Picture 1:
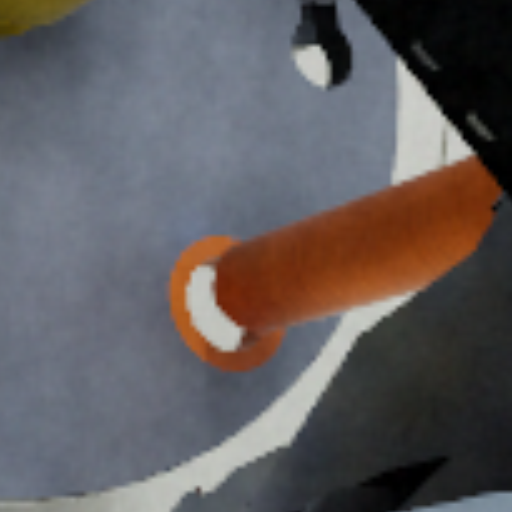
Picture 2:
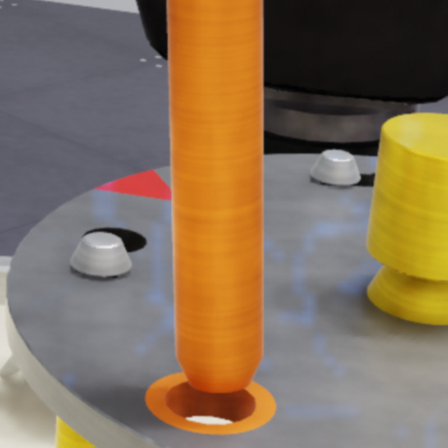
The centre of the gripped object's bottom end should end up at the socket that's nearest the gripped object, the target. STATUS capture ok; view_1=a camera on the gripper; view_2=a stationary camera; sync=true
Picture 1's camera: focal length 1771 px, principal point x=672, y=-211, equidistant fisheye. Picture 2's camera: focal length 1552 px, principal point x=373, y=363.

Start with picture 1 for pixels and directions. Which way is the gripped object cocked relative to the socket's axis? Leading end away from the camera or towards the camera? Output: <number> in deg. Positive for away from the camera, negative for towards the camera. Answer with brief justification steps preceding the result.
If it were straight, the gripped object would be seen about 36° from end-on
It's seen about 28° from end-on
Its back end leans 36 - 28 = 8° towards the camera, so its leading end points away from the camera
So: 8
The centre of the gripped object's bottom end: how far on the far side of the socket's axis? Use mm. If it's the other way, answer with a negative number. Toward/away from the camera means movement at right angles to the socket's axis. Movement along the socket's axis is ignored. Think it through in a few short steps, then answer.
Picture 1: leading end at x=242, y=290, socket at x=228, y=303
Picture 2: leading end at x=220, y=381, socket at x=211, y=401
Let g be the gap along the axis, d the offset away from picture 1's camera, and s the offset downward in picture 1
s ≈ -0.9 mm
In picture 1 it looks 2.2 mm out along the axis: 0.58 g + 0.81 d = 2.2
In picture 2 it looks 2.9 mm out along the axis: 0.88 g - 0.41 d - 0.26 s = 2.9
Solving: g = 3.2 mm, d = 0.4 mm
So: 0.4
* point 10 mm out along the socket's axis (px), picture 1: x=271, y=287
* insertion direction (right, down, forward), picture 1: [-0.72, 0.41, 0.56]
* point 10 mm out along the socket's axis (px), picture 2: x=217, y=337
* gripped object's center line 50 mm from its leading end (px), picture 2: x=215, y=11
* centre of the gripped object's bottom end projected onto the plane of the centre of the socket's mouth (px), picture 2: x=218, y=401
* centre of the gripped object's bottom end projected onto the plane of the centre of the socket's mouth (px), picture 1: x=228, y=296
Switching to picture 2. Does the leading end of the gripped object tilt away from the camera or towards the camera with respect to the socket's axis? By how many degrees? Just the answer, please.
towards, 6°
